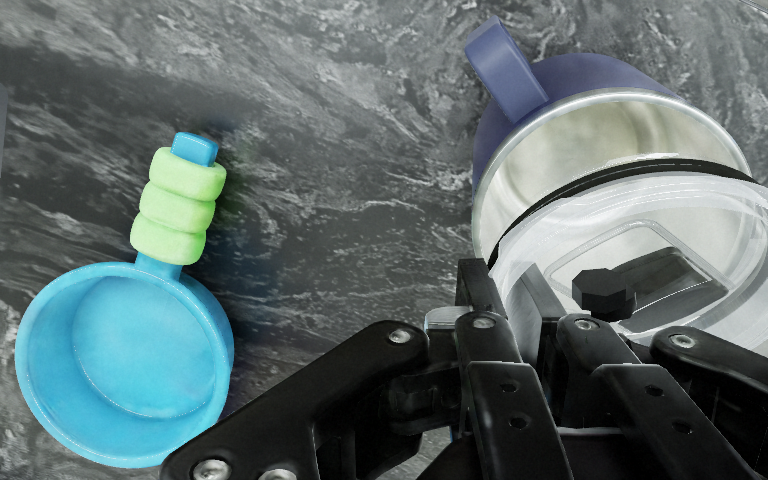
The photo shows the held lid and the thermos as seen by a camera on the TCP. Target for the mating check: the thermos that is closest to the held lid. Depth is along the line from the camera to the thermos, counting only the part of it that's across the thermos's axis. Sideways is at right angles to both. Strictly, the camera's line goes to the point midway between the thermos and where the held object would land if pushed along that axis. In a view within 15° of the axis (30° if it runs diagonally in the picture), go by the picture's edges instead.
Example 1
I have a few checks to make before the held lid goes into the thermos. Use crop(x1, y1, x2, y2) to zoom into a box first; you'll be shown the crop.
crop(308, 20, 768, 480)
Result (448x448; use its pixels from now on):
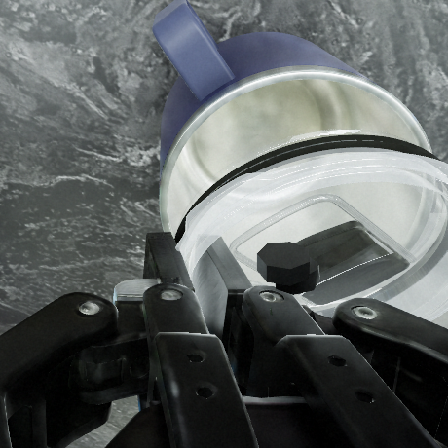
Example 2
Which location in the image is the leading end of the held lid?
(302, 228)
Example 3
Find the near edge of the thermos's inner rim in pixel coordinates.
(238, 95)
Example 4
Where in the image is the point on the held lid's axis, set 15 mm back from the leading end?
(317, 265)
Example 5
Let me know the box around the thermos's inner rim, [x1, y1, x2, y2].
[168, 79, 426, 304]
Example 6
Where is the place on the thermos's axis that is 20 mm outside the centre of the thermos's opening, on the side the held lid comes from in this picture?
(304, 228)
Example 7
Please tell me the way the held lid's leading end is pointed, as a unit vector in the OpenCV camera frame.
[0.00, -0.71, 0.71]
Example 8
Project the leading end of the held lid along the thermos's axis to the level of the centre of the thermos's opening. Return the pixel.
(291, 204)
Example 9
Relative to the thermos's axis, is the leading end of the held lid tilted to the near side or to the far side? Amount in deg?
21° to the near side
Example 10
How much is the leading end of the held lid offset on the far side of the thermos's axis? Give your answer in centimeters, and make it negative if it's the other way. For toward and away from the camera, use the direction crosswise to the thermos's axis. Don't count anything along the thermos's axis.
0.0
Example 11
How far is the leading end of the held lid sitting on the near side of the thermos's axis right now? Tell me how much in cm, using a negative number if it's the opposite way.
0.0
